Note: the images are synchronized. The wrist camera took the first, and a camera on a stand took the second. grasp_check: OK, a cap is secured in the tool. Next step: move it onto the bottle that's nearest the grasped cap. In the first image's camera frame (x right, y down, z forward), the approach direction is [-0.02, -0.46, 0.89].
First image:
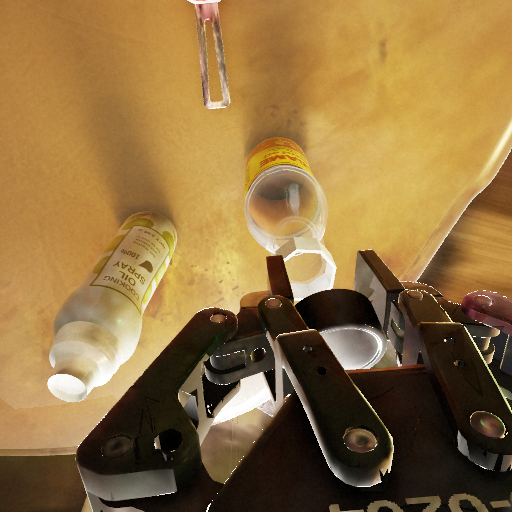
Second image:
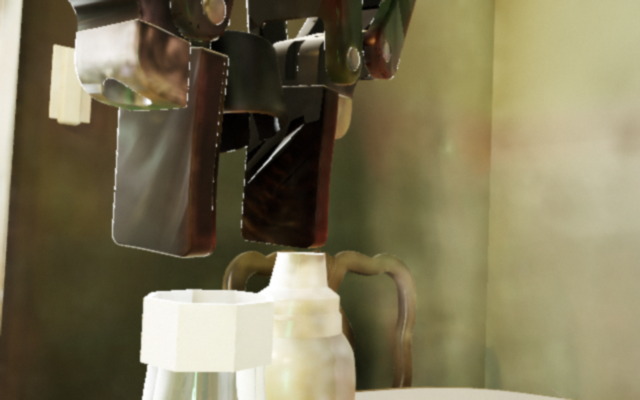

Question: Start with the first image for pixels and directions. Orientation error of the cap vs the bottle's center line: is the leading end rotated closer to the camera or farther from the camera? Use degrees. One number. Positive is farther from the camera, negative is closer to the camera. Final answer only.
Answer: -15

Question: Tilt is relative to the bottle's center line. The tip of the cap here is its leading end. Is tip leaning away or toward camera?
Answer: toward

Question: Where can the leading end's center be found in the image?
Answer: (328, 318)

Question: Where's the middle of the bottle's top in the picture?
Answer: (305, 276)

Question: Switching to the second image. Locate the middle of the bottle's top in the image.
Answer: (211, 296)

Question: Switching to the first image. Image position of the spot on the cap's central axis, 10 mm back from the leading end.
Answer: (334, 339)

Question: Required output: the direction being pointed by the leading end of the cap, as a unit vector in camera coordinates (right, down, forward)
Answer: [-0.08, -0.66, 0.74]

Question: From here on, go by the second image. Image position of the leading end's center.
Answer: (211, 137)

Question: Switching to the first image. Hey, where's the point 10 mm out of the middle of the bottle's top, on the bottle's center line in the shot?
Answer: (308, 287)

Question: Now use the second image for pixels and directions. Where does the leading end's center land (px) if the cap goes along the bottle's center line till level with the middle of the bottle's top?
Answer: (203, 298)

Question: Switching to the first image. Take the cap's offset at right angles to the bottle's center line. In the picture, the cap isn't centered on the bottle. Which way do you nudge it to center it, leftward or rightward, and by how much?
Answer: Leftward, 5 mm

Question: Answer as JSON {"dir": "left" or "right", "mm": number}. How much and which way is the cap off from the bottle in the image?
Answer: {"dir": "right", "mm": 5}

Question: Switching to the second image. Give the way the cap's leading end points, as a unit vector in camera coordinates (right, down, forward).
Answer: [0.20, 0.97, -0.13]

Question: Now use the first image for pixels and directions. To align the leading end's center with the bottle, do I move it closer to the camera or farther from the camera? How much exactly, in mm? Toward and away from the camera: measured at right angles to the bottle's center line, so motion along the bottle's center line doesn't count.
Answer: 0 mm

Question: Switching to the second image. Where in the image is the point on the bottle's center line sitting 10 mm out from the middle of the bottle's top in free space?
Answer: (213, 252)

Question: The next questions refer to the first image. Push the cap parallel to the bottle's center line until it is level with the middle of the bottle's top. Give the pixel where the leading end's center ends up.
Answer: (314, 272)

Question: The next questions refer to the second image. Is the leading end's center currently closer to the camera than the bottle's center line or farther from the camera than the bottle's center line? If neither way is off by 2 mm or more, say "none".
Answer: closer

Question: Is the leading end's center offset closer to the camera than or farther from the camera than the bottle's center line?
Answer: closer
